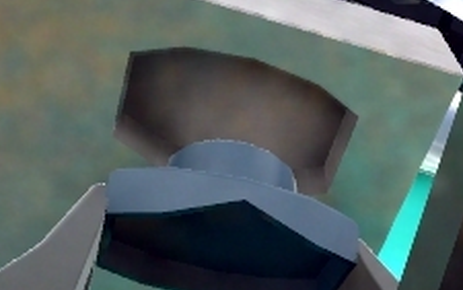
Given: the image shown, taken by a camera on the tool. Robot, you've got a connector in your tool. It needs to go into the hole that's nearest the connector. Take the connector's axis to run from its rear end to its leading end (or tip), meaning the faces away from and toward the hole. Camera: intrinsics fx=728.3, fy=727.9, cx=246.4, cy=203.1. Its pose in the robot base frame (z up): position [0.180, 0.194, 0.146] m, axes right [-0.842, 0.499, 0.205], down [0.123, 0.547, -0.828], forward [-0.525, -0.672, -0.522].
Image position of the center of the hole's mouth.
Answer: (233, 126)

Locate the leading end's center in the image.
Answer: (231, 172)

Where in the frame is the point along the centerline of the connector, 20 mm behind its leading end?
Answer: (224, 250)

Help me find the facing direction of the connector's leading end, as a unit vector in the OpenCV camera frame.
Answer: [0.06, -0.81, 0.59]

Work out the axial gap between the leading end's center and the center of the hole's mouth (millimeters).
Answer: 17.9 mm

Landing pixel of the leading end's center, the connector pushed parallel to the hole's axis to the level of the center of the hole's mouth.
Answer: (235, 135)

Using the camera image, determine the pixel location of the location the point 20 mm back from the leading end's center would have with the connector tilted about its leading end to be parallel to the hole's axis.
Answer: (227, 223)

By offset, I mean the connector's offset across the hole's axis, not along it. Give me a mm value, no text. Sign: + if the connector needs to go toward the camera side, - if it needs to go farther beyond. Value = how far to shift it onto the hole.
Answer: 2.5

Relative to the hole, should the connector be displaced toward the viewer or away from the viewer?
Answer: Toward the viewer

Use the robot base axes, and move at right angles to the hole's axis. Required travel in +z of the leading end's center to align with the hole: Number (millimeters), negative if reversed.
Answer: 2.4

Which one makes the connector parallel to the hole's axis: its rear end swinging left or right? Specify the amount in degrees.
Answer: 0 degrees

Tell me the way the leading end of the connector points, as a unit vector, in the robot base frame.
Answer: [-0.46, -0.80, 0.38]

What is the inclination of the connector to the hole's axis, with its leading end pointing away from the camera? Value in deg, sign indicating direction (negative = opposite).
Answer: -22

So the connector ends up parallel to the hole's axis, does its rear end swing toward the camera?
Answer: Yes

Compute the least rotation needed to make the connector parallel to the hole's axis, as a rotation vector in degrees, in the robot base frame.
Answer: [19, -12, -2]
